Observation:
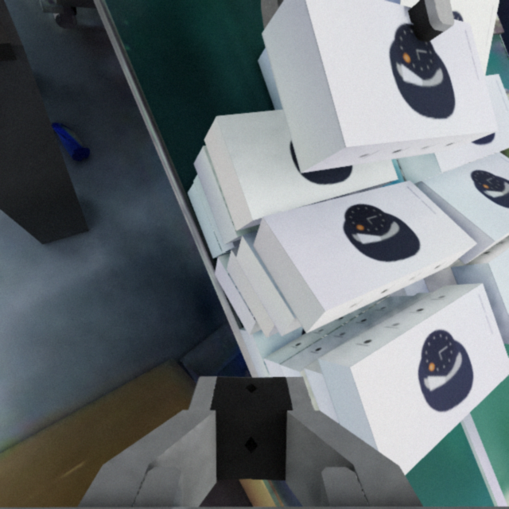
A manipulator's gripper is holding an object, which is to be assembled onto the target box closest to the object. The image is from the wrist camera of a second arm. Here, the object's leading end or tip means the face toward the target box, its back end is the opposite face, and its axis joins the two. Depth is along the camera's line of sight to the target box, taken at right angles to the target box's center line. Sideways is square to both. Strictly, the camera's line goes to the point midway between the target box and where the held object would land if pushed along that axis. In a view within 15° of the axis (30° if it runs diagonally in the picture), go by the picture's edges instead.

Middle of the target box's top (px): (320, 151)
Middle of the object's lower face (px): (374, 103)
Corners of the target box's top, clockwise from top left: (215, 115), (370, 100), (398, 179), (252, 221)
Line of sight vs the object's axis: 59 degrees
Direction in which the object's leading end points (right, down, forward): [-0.48, 0.12, 0.87]
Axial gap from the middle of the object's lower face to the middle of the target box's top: 53.4 mm
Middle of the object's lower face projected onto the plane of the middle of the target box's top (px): (325, 141)
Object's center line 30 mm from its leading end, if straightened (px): (413, 73)

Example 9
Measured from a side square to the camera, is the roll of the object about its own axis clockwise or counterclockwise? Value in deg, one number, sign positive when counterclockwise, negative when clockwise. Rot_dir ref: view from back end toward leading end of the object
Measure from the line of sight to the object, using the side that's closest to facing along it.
-20

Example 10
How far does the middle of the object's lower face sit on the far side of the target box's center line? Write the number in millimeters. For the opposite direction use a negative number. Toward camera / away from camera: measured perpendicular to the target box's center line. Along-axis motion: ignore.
11.3

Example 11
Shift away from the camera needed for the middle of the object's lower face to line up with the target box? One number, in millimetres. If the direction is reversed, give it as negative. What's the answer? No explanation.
-11.3

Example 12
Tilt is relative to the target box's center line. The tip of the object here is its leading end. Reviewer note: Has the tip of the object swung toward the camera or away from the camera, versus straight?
The tip has swung 2° toward the camera.

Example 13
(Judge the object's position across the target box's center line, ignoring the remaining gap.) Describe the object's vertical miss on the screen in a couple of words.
Too far up

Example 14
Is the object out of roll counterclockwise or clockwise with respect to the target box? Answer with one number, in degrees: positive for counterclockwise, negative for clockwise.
-2

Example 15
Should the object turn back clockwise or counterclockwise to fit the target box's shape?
counterclockwise

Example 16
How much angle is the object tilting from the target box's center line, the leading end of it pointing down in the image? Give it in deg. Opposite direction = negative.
-4

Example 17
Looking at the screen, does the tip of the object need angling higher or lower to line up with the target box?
Lower
